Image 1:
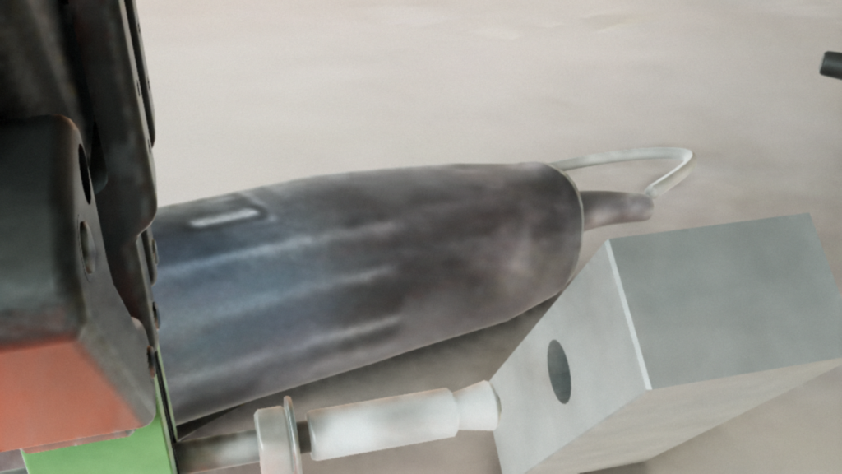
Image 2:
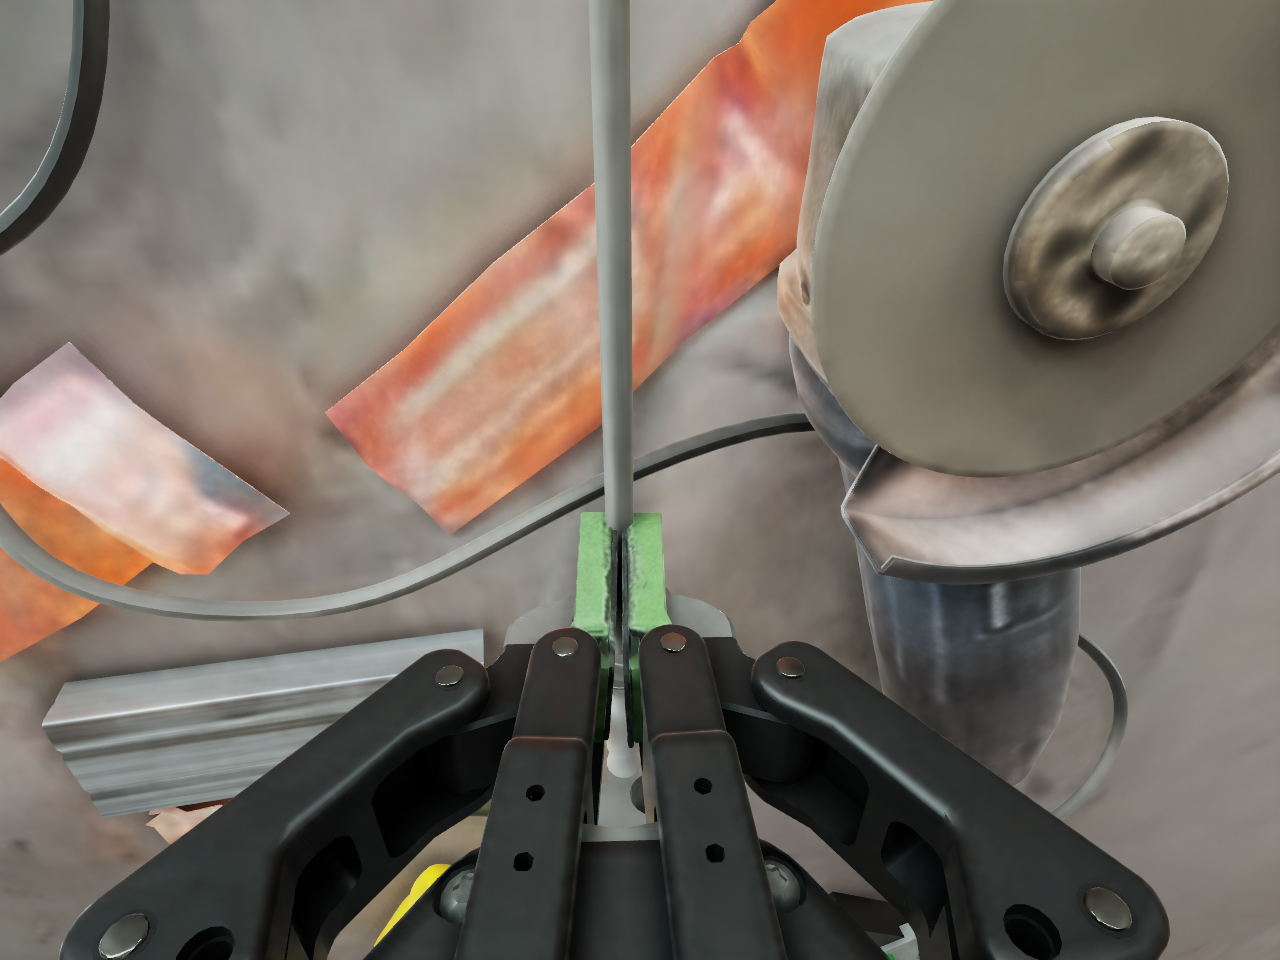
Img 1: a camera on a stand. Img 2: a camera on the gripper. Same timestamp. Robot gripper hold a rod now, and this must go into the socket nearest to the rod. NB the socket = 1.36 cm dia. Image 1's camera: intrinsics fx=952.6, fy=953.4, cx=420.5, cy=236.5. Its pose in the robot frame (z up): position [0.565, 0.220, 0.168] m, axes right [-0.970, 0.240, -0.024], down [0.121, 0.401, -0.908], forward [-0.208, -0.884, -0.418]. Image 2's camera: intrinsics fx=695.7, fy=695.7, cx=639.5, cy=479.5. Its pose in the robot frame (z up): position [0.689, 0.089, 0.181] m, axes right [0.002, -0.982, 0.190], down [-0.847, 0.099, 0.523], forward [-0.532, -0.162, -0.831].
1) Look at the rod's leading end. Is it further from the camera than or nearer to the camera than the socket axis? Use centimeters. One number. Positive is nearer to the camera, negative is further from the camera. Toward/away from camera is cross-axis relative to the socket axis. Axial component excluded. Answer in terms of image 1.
0.7

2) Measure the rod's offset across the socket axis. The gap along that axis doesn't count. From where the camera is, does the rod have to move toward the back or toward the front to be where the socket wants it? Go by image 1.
back

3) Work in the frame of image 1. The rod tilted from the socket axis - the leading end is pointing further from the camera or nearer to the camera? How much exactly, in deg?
0°
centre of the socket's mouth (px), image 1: (558, 371)
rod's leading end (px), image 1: (498, 403)
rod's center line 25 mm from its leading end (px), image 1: (375, 424)
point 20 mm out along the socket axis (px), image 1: (467, 386)
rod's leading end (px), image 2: (624, 766)
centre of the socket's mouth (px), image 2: (652, 793)
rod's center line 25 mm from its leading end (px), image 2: (623, 707)
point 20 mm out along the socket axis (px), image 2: (653, 751)
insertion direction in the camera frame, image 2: [0.00, 0.85, 0.53]
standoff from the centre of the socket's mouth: 1.6 cm
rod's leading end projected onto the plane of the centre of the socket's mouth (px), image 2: (624, 800)
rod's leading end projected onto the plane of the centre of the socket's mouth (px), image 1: (574, 391)

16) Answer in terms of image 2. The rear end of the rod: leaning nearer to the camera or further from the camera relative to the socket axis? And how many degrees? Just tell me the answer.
0°

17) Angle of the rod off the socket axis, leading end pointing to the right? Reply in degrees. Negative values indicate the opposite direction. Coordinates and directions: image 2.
0

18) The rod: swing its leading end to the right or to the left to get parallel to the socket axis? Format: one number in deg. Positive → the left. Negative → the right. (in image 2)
0
